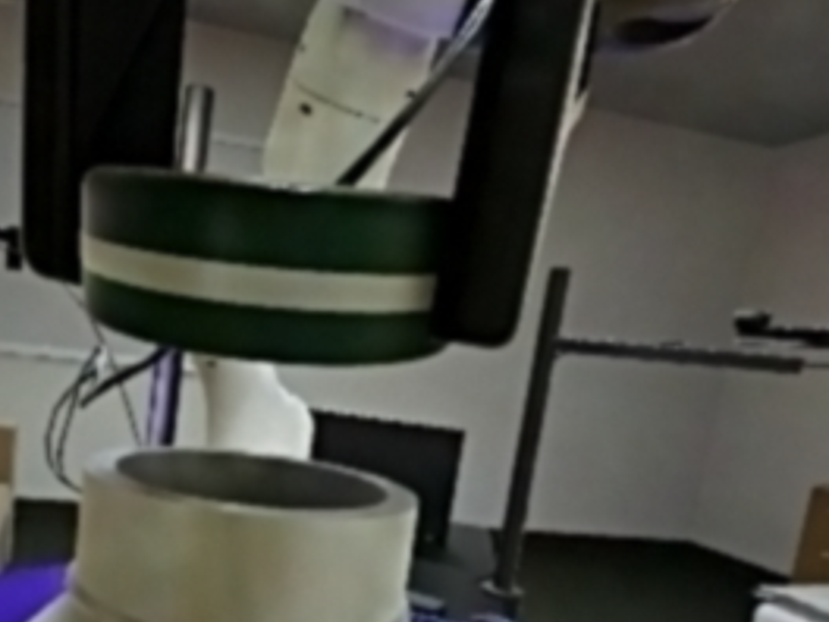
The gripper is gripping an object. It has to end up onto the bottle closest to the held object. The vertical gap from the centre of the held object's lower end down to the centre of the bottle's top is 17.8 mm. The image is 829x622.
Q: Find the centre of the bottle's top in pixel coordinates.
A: (251, 475)
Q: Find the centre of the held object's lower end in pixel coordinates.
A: (266, 317)
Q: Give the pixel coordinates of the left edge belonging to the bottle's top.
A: (87, 455)
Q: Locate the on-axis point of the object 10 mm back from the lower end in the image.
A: (276, 222)
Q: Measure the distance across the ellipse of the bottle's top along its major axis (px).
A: 336
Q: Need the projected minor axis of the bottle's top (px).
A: 63
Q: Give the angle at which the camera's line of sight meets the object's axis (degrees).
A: 79
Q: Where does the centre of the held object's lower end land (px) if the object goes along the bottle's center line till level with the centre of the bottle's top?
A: (248, 475)
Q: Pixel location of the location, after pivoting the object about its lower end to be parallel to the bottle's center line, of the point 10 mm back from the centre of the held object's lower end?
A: (277, 224)
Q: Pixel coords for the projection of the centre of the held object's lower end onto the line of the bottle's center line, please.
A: (270, 317)
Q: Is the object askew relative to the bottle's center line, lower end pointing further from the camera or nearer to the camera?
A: Further
